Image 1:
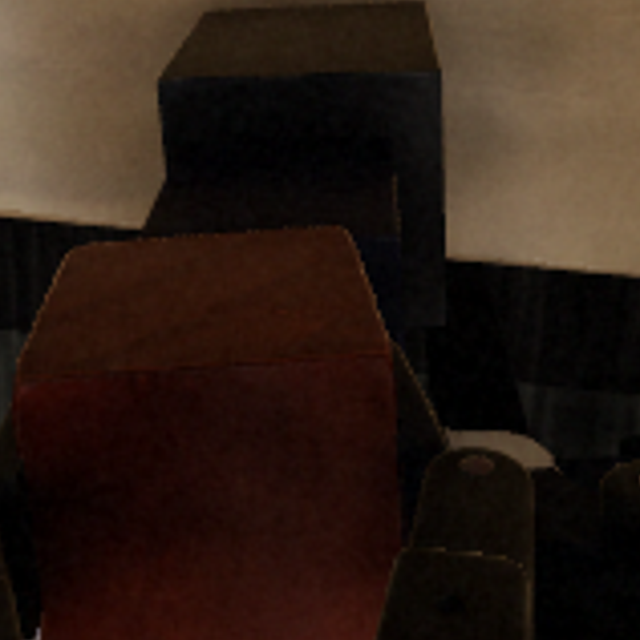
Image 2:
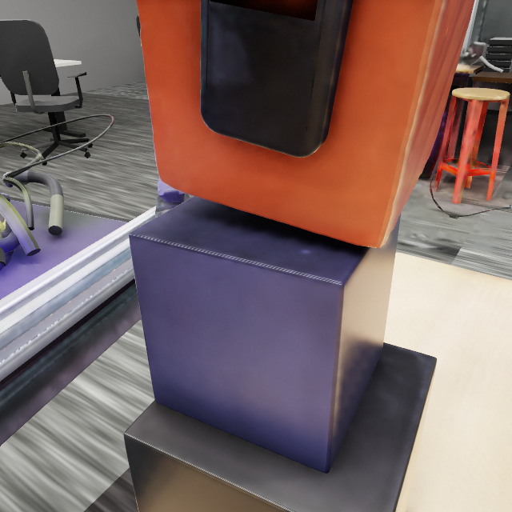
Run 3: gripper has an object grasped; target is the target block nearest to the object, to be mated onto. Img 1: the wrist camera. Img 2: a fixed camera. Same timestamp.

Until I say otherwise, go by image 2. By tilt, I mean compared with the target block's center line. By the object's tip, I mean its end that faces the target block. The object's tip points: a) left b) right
a

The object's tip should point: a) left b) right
b

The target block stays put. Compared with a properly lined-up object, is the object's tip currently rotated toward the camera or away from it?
The tip is rotated 10.8° away from the camera.

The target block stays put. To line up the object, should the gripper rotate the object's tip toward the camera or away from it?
Rotate the tip 10.8° toward the camera.

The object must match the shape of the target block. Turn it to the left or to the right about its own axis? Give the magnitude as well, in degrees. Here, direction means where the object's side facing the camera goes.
Left, 0.8 degrees

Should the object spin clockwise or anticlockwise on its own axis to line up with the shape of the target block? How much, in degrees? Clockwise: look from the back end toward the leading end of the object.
Clockwise, 0.8 degrees

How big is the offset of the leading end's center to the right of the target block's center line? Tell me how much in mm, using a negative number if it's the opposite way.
+7

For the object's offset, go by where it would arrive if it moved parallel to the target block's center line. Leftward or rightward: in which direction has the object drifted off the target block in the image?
Rightward

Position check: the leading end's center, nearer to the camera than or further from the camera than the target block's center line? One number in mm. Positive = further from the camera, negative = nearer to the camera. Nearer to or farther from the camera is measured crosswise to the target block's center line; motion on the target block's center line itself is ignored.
+6

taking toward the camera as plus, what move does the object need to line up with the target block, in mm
+6 mm
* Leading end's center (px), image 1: [219, 364]
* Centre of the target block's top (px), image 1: [272, 353]
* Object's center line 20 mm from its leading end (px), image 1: [219, 422]
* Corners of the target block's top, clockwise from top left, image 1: [134, 237], [400, 238], [406, 466], [159, 455]
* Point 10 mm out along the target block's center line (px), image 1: [267, 385]
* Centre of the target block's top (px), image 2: [276, 212]
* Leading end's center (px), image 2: [306, 167]
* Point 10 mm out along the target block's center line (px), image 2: [276, 171]
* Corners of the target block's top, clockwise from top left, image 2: [126, 232], [238, 170], [404, 195], [341, 283]
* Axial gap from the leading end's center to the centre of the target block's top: 9 mm
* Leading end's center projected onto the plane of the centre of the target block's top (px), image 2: [304, 202]
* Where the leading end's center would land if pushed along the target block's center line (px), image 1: [226, 336]
